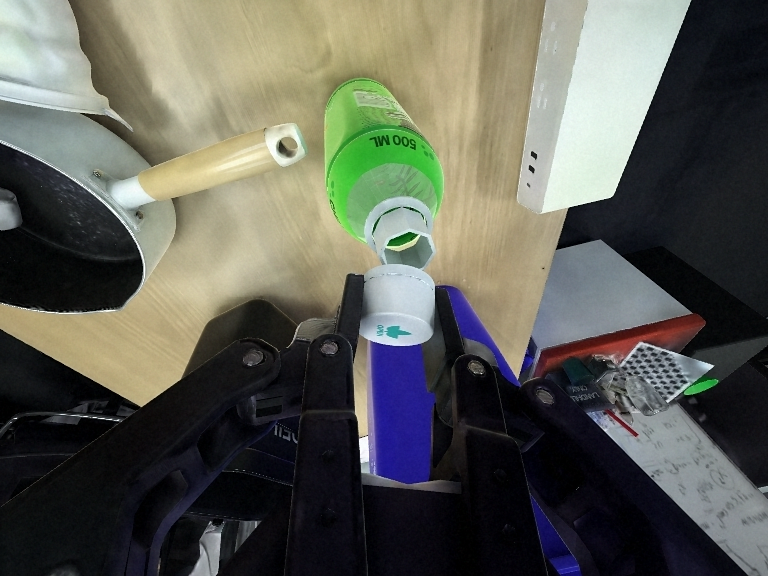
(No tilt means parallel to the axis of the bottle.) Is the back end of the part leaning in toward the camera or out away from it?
away
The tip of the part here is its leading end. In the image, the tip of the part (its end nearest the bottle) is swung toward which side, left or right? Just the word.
right
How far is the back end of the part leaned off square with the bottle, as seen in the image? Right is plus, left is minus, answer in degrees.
-17.2°
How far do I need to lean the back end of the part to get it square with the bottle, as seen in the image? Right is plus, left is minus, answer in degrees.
17.2°
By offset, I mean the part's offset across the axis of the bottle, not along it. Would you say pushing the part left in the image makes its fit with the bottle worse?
Yes
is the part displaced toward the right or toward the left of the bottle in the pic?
toward the left
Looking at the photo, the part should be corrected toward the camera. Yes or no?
Yes
